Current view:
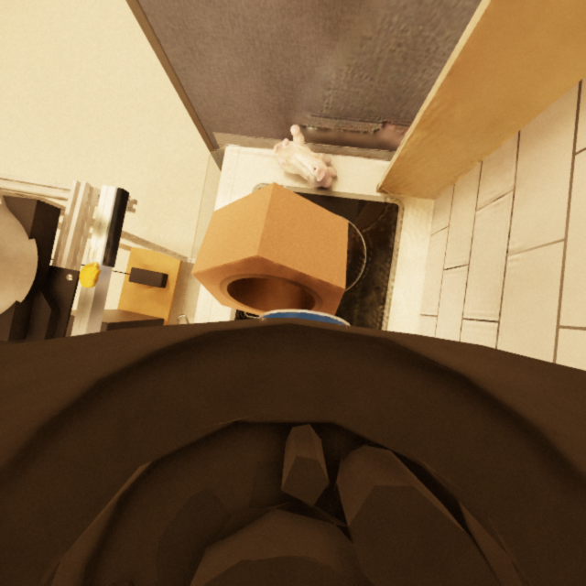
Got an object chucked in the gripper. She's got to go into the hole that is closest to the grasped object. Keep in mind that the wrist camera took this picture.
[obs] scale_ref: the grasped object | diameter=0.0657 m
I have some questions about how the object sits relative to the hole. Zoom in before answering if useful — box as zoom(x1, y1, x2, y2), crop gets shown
zoom(130, 190, 420, 480)
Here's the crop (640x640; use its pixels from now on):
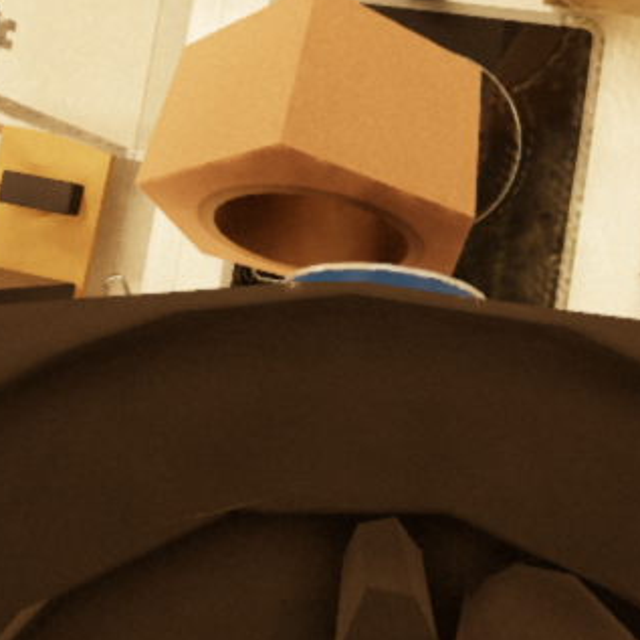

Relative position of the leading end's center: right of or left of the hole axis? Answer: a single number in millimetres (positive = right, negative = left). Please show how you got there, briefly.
Leading end at [382, 299], hole at [311, 240]
Gap along the axis ≈ 21.3 mm
Pushed straight in, it lands at [390, 238]
Its miss has a component of 77.1 px right
Scale that way ≈ 2.84 px/mm
Offset = 77.1 / 2.84 = 27.1 mm
Final answer: 27.1

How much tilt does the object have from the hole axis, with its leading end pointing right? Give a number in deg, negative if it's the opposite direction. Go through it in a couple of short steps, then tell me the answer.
Leading end at [382, 299]
10 mm back along its center line: [380, 329]
If it were straight, that would be at [379, 329]
The difference has a component of 0.7 px right
At about 3.17 px/mm, that's 0.7 / 3.17 = 0.2 mm
Its back end leans asin(0.2 / 10) = 1° that way, so its leading end points left
Final answer: -1

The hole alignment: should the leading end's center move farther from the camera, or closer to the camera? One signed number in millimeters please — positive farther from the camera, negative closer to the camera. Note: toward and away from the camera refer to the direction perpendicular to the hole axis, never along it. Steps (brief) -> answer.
Leading end at [382, 299], hole at [311, 240]
Gap along the axis ≈ 21.3 mm
Pushed straight in, it lands at [390, 238]
Its miss has a component of 13.4 px closer to the camera
Scale that way ≈ 1.06 px/mm
Offset = 13.4 / 1.06 = 12.6 mm
Final answer: 12.6

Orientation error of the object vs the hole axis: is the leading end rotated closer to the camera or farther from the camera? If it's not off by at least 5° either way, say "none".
none
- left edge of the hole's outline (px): [215, 225]
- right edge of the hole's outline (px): [407, 255]
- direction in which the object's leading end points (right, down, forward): [0.11, -0.90, 0.42]
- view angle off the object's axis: 73°
